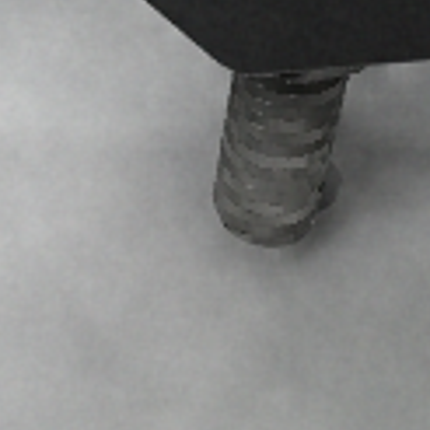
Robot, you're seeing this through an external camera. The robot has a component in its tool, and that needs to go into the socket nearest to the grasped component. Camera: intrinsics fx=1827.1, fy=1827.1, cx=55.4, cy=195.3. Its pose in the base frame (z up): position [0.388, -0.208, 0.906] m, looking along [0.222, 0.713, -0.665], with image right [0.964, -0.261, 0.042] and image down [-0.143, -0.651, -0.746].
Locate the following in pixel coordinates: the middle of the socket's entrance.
(286, 176)

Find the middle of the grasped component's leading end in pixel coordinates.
(264, 207)

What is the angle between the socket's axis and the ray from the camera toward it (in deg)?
50°

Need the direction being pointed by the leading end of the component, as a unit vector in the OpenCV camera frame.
[-0.04, 0.66, 0.75]

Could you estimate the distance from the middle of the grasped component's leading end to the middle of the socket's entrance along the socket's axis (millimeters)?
2.2 mm

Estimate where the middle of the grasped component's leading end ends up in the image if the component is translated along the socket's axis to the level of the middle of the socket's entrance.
(260, 228)

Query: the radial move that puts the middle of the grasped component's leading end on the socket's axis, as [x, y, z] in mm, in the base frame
[4.2, 5.4, 0.0]

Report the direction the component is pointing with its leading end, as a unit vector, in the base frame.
[0.03, 0.12, -0.99]

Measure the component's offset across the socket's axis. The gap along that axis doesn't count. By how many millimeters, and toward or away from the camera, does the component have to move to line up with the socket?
6.7 mm away from the camera.

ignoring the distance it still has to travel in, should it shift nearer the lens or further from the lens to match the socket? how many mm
further from the lens, 6.7 mm

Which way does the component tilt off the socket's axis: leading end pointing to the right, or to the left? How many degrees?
left, 1°

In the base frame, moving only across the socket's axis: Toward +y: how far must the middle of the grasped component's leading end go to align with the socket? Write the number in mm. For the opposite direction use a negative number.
5.4

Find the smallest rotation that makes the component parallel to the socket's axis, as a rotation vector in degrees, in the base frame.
[-7, 2, 0]

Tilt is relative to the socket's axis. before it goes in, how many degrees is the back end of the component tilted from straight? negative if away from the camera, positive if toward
+7°

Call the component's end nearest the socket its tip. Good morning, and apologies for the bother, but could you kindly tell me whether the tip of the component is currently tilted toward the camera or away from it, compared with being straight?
Away

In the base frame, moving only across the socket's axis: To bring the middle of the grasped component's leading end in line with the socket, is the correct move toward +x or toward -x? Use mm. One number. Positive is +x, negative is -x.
4.2
